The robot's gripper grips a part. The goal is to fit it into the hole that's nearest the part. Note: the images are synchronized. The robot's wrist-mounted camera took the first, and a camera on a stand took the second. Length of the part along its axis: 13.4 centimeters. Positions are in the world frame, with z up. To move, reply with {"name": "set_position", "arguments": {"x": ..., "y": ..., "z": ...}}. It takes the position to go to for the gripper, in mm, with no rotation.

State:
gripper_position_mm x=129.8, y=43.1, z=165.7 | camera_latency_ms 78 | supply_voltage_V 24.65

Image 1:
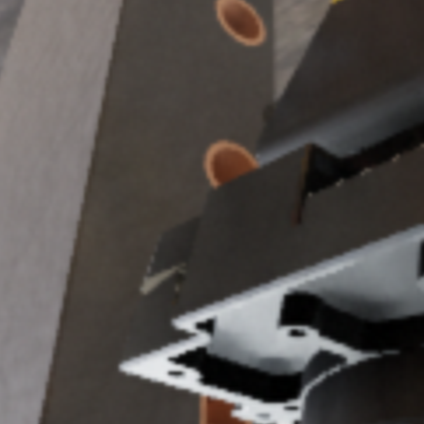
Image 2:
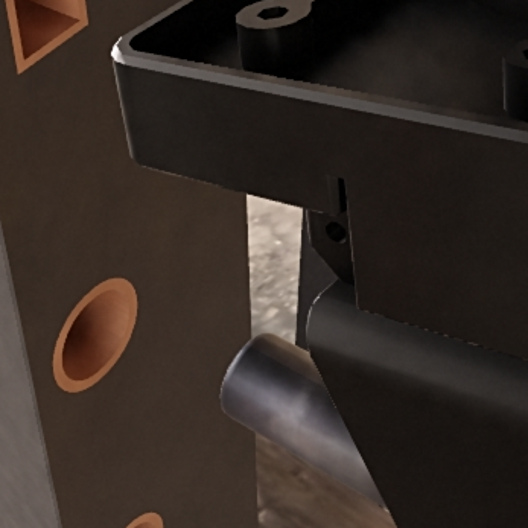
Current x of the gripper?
129.8 mm
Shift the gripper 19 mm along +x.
{"name": "set_position", "arguments": {"x": 148.8, "y": 43.1, "z": 165.7}}
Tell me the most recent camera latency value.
78 ms
